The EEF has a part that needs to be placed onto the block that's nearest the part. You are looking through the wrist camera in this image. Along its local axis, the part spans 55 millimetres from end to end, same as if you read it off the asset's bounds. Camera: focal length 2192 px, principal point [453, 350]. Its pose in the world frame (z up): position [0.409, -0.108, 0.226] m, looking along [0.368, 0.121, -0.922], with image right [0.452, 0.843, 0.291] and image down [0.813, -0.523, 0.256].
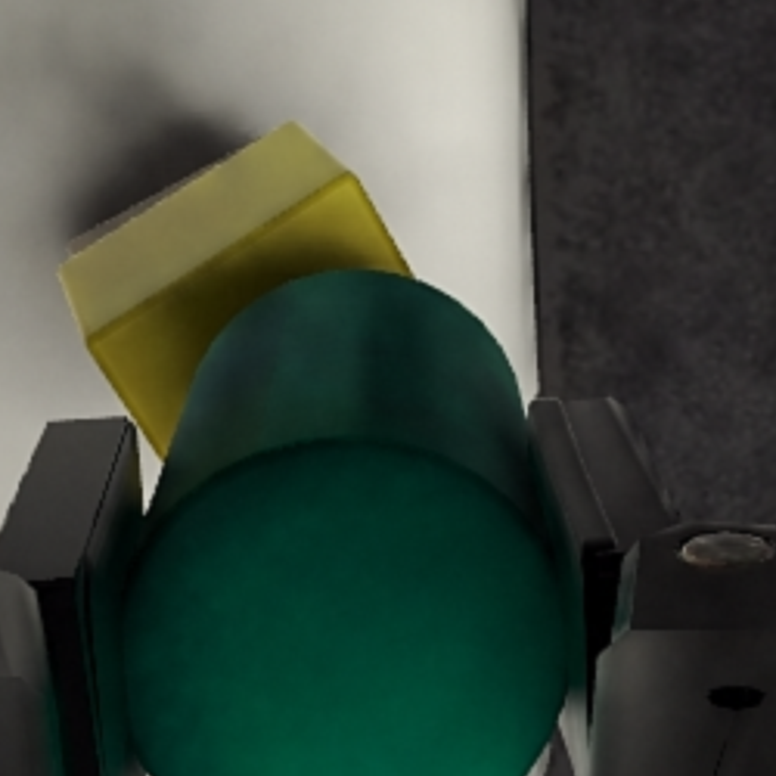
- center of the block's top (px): [296, 381]
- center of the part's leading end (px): [354, 431]
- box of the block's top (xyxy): [80, 168, 498, 586]
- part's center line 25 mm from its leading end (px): [354, 523]
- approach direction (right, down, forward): [-0.29, -0.26, 0.92]
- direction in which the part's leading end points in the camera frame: [-0.04, -0.25, 0.97]
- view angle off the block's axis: 20 degrees
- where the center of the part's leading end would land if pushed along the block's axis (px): [323, 396]

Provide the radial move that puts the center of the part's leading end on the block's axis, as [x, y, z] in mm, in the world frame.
[-2.7, -1.5, 0.0]

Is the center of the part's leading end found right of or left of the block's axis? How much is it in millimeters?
2.6 mm right

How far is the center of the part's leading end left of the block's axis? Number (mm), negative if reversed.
-2.6

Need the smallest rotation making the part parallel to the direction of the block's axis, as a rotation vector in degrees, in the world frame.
[-12, 7, 0]

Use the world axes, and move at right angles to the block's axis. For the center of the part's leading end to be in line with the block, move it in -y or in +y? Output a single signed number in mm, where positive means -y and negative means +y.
1.5

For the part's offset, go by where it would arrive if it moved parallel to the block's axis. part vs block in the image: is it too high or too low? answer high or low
low

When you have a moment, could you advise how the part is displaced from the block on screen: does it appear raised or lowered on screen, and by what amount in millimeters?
Lowered, 1.7 mm

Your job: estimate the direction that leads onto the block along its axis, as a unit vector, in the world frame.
[0.00, 0.00, -1.00]

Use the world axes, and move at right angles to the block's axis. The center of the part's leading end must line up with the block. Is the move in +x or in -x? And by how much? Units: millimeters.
2.7 mm -x

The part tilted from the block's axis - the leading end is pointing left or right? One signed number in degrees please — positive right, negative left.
14
